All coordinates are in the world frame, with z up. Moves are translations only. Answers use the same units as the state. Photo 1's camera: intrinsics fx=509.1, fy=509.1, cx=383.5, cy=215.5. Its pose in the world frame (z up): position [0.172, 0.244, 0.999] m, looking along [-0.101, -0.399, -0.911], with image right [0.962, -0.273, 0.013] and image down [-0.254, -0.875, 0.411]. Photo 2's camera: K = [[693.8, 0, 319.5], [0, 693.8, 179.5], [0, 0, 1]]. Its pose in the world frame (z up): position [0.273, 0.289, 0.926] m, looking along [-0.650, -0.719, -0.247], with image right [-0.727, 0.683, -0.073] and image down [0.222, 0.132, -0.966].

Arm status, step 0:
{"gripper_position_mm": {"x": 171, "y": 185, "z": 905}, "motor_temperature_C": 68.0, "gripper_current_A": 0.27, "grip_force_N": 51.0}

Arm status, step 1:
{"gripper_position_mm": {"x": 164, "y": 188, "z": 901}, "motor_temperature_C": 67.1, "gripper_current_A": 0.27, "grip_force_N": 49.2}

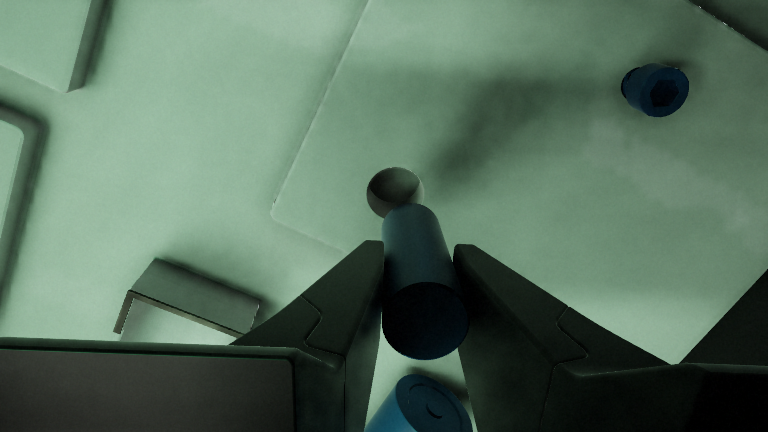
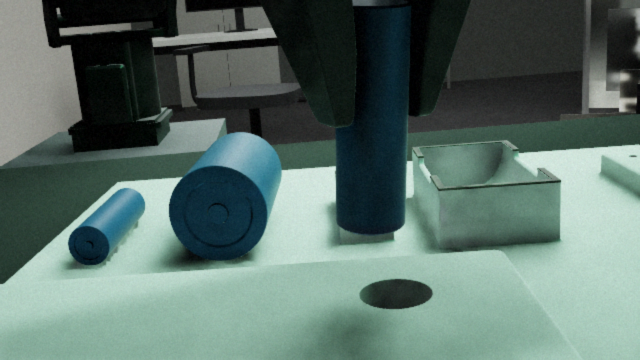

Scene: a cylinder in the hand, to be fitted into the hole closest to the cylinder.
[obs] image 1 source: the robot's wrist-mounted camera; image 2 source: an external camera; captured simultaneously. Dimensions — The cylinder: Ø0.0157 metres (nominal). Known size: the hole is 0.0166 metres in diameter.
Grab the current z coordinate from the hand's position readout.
901 mm

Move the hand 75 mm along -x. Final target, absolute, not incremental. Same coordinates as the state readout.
{"x": 89, "y": 188, "z": 901}

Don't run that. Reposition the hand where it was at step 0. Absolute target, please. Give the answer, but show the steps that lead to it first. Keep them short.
Now at {"x": 164, "y": 188, "z": 901}
Move by {"x": 7, "y": -3, "z": 4}
x: 164 + 7 = 171
y: 188 - 3 = 185
z: 901 + 4 = 905
=> {"x": 171, "y": 185, "z": 905}
